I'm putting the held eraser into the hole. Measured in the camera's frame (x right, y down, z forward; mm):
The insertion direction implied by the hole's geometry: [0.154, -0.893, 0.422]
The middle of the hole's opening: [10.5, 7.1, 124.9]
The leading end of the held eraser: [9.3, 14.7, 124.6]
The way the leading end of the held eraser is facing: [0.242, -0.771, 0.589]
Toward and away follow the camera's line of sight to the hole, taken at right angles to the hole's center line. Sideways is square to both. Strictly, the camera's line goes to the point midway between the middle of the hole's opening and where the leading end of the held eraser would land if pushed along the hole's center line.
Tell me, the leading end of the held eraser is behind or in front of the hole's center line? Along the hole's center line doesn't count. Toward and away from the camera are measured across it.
behind

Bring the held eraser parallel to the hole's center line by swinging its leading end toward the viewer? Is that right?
yes

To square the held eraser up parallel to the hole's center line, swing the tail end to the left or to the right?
right
